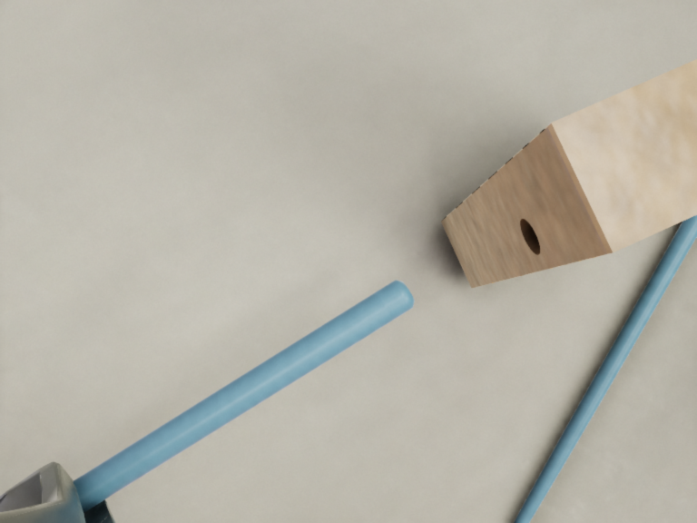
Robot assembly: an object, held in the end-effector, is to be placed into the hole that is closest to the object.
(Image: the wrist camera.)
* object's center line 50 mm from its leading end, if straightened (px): (175, 395)
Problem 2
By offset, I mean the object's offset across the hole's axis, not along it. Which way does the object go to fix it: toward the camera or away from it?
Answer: Away from the camera, 6.8 mm.
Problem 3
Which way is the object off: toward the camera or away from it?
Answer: Toward the camera, 6.8 mm.
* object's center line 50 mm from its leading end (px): (190, 427)
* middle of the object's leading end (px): (408, 291)
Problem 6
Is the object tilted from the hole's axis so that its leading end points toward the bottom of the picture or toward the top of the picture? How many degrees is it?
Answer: up, 7.7°
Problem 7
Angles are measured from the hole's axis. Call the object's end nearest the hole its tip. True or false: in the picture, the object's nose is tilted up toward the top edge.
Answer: True
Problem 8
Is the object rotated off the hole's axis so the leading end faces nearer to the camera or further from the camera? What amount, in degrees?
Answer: further, 0.7°
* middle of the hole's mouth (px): (530, 236)
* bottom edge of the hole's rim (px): (538, 254)
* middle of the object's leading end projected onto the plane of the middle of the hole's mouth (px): (539, 232)
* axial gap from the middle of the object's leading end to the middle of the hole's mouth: 29.3 mm
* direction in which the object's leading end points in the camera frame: [0.85, -0.52, 0.09]
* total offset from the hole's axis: 6.8 mm
